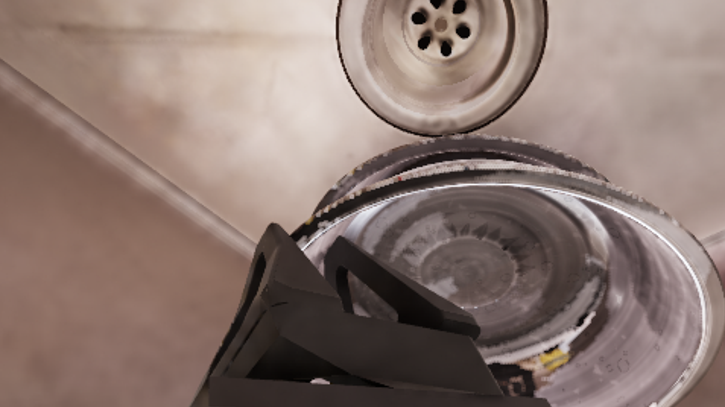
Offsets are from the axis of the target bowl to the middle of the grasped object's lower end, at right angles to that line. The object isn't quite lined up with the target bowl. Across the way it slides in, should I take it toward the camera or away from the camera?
away

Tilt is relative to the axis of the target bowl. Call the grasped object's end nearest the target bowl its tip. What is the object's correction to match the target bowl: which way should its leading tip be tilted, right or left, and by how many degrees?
Right, 2 degrees

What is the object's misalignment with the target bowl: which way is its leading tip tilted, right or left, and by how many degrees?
Left, 2 degrees

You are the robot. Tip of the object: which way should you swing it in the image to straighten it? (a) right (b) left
a

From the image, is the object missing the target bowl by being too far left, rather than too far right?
No

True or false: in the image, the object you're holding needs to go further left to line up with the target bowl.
True

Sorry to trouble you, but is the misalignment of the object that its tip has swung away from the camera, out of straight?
Yes

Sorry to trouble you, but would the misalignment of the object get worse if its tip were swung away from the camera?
Yes

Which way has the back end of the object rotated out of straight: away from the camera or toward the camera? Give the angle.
Toward the camera, 2°
